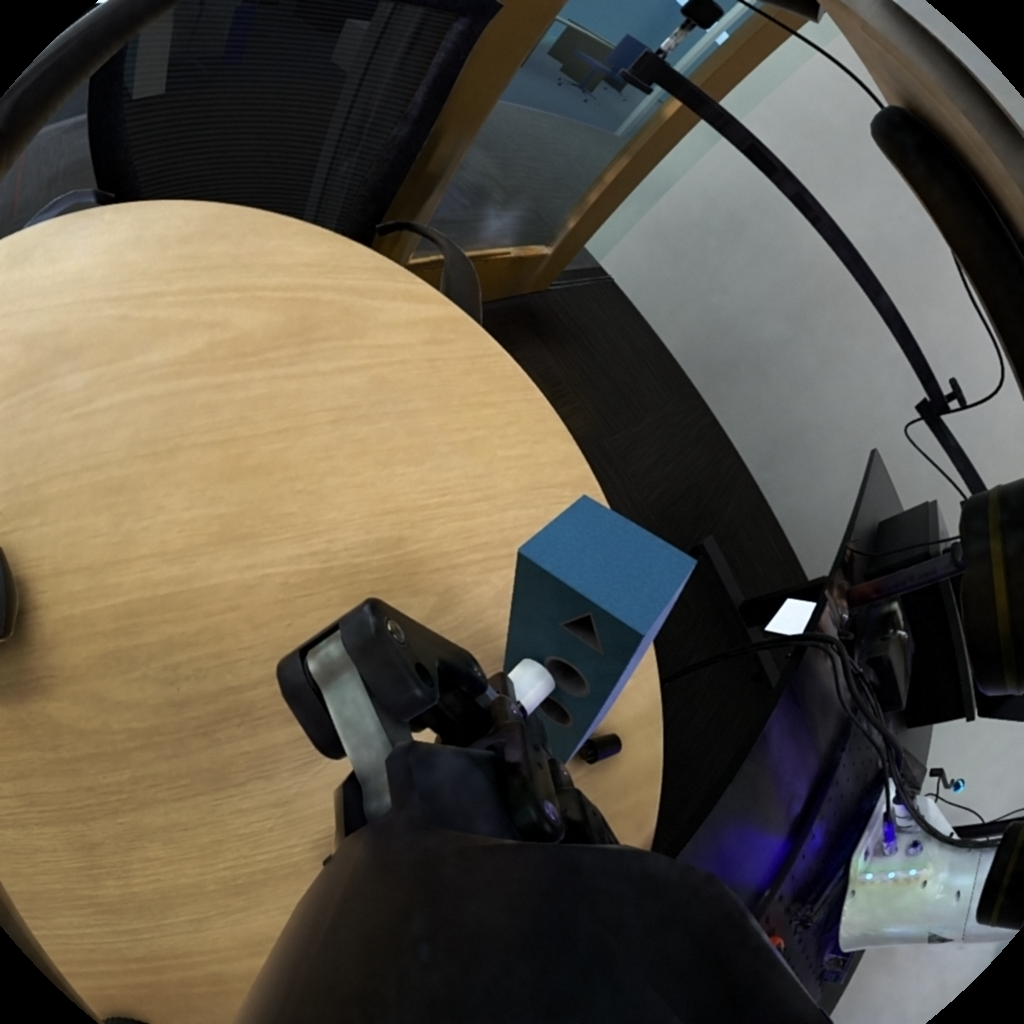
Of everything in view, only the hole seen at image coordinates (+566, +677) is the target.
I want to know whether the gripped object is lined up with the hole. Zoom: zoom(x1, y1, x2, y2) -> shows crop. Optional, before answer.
zoom(450, 620, 590, 760)
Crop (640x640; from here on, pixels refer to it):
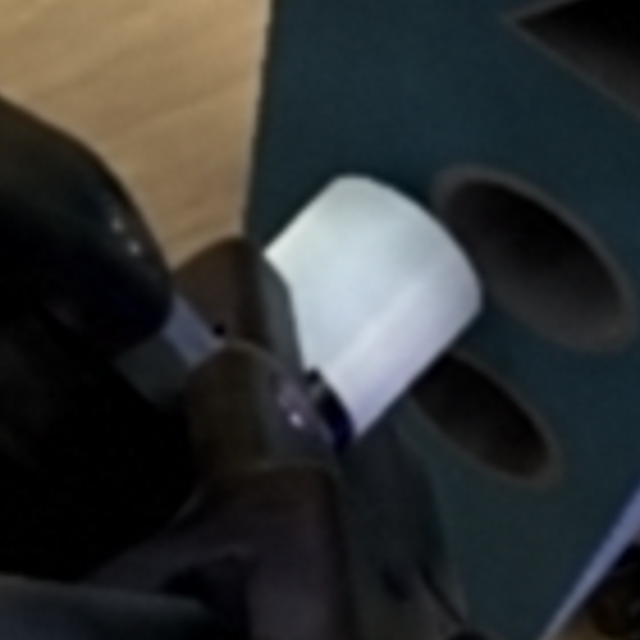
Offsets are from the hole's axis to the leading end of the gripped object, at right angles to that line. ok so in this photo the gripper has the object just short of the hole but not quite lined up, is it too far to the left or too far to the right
too far to the left
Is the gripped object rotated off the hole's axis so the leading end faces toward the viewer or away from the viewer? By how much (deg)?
1° toward
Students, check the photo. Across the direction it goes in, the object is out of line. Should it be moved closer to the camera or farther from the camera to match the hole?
Closer
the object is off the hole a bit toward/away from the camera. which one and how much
away, 12.0 mm
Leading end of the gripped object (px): (406,246)
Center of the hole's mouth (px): (532,261)
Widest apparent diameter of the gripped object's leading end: 193 px
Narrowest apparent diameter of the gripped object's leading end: 78 px
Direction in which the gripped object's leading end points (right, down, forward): [0.66, -0.49, 0.58]
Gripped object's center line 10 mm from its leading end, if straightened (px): (337,317)
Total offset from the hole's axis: 15.3 mm
